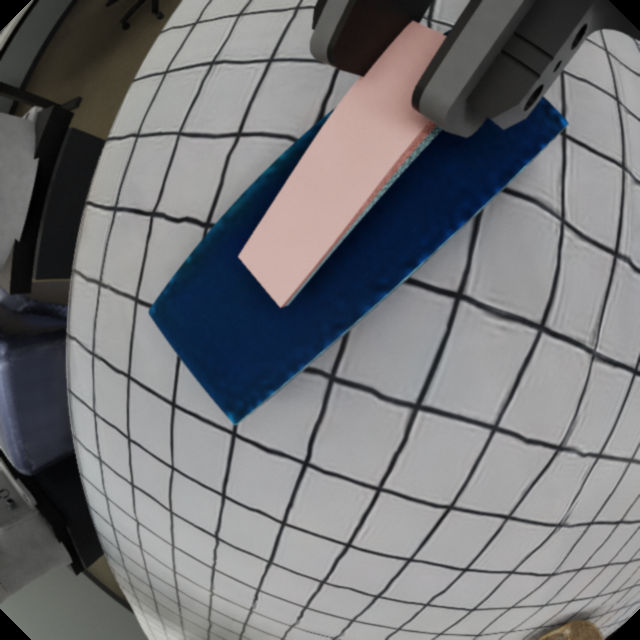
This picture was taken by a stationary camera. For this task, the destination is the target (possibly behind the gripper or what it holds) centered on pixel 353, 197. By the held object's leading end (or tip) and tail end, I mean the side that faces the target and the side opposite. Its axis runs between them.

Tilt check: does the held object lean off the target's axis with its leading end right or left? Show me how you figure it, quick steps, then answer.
Leading end at (356, 165)
10 mm back along its center line: (339, 151)
If it were straight, that would be at (351, 146)
The difference has a component of 13.2 px left
At about 5.01 px/mm, that's 13.2 / 5.01 = 2.6 mm
Its tail end leans asin(2.6 / 10) = 15° that way, so its leading end points right
Answer: Right

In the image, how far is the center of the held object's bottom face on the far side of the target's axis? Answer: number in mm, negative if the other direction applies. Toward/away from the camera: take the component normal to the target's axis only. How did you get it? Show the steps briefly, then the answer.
Leading end at (356, 165), target at (353, 197)
Gap along the axis ≈ 16.6 mm
Pushed straight on, it lands at (362, 187)
Its miss has a component of 6.7 px away from the camera
Scale that way ≈ 3.3 px/mm
Offset = 6.7 / 3.3 = 2.0 mm
Answer: 2.0

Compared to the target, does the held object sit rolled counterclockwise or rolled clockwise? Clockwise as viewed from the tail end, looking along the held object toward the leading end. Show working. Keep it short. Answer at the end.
Across its leading end, its midline runs from (267, 278) to (454, 59)
Matched to the target, that would run from (263, 273) to (460, 63)
So it's rolled about 3° counterclockwise
Answer: Counterclockwise
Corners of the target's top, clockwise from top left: (145, 312), (455, 25), (572, 123), (233, 428)
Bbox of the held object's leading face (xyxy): [246, 42, 489, 305]
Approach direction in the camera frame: [0.22, -0.11, 0.97]
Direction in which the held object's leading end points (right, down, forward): [0.45, -0.19, 0.87]
